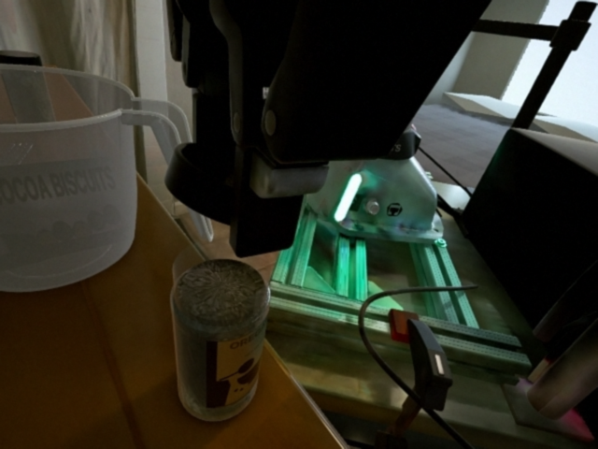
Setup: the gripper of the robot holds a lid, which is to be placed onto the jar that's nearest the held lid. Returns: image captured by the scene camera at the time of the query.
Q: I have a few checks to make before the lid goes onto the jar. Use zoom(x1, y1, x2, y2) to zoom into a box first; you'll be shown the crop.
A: zoom(70, 130, 300, 360)
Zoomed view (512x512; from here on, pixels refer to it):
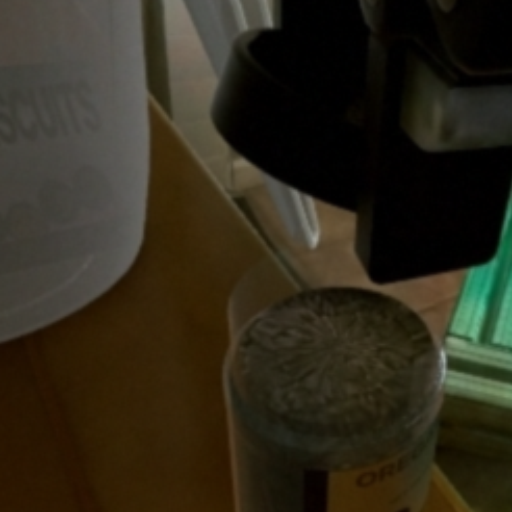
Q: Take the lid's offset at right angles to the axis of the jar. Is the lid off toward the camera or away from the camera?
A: away from the camera
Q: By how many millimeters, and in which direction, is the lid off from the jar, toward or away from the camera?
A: 4.9 mm away from the camera
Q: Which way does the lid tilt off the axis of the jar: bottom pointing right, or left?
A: Left
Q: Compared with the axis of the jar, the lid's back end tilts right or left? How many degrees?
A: 18° right
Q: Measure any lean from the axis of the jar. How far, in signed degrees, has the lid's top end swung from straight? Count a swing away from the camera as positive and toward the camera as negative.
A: +7°
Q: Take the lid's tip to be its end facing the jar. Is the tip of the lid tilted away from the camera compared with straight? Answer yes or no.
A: no
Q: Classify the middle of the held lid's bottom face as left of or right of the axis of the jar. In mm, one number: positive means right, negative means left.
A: -0.2
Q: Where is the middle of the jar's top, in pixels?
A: (340, 347)
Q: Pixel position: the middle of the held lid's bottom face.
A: (346, 151)
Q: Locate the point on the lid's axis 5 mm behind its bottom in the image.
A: (356, 126)
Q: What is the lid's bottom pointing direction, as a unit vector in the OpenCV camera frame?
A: [-0.43, 0.84, 0.34]
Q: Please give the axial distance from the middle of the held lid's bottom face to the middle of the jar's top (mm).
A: 41.7
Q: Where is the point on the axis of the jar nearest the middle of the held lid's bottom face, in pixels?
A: (346, 166)
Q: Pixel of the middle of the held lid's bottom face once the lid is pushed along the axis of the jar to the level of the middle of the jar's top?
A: (339, 330)
